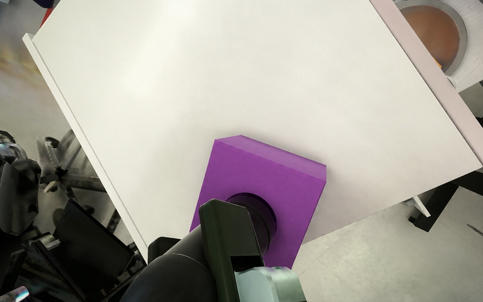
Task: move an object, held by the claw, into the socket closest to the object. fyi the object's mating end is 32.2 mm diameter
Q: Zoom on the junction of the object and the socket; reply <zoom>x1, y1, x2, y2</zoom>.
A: <zoom>130, 132, 300, 302</zoom>
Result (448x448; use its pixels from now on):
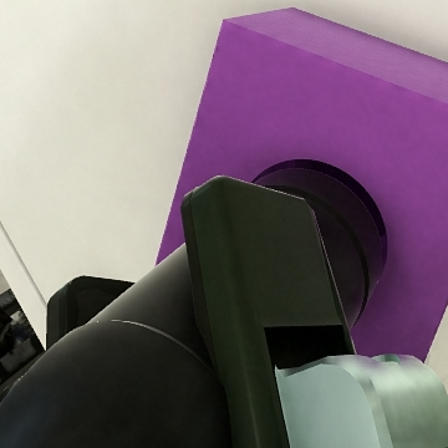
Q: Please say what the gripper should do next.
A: Swing the object's tail end 2° right and 2° up in the image, pivoting on its leading end. Then push it straight in.
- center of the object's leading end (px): [308, 240]
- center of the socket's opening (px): [308, 237]
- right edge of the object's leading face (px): [384, 253]
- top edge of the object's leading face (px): [307, 166]
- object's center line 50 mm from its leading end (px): [175, 404]
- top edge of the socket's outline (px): [309, 159]
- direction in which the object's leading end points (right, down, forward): [0.37, -0.15, 0.92]
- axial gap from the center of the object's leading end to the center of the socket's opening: 0.10 cm
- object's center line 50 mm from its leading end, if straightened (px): [189, 396]
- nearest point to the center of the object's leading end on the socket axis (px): [307, 239]
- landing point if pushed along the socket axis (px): [309, 238]
